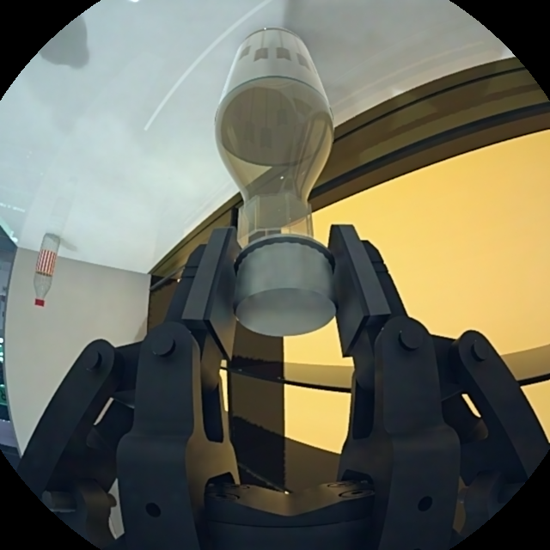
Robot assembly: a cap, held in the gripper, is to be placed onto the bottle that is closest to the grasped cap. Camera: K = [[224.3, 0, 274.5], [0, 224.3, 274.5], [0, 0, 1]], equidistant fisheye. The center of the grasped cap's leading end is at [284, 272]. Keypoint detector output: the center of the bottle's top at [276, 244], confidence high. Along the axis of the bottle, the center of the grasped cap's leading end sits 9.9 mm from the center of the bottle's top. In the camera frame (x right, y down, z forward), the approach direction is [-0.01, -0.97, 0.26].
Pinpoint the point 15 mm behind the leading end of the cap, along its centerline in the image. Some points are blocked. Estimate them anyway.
[285, 313]
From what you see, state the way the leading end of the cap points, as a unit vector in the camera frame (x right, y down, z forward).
[0.00, -0.78, 0.63]
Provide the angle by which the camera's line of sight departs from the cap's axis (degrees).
50°
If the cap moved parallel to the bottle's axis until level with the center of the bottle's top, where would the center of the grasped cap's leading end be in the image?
[283, 244]
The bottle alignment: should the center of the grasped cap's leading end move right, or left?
left
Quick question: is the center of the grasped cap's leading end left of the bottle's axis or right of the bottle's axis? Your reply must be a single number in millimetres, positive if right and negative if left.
+2.5
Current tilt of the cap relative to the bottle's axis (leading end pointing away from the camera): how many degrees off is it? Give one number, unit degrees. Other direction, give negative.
+24
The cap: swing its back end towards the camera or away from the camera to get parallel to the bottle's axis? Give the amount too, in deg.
away, 24°
